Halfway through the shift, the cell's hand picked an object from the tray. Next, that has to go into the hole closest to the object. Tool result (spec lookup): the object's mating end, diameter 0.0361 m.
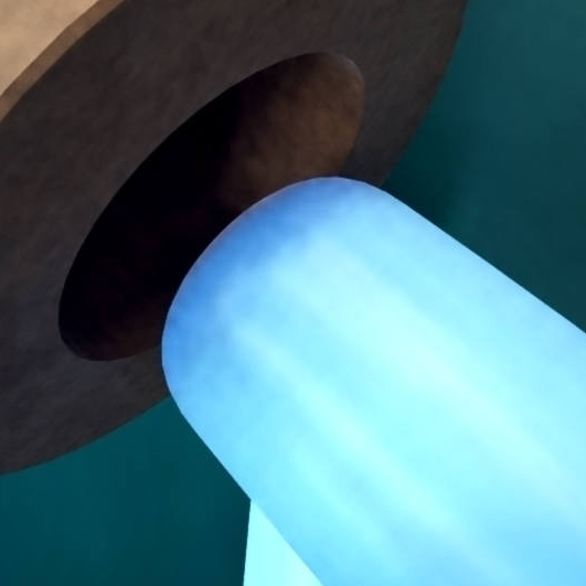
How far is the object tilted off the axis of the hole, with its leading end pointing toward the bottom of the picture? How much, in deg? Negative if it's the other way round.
1
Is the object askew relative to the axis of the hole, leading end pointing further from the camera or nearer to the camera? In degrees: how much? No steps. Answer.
nearer, 1°
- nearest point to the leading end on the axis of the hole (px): [239, 228]
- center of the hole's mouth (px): [226, 216]
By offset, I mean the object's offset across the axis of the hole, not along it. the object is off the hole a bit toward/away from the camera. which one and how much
away, 2.8 mm
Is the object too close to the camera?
No.
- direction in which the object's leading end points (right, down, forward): [-0.73, -0.65, 0.19]
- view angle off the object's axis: 71°
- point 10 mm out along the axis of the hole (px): [293, 280]
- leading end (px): [231, 250]
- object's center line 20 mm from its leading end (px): [368, 376]
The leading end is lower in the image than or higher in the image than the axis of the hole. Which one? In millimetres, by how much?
lower, 2.2 mm
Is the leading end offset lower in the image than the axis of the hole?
yes
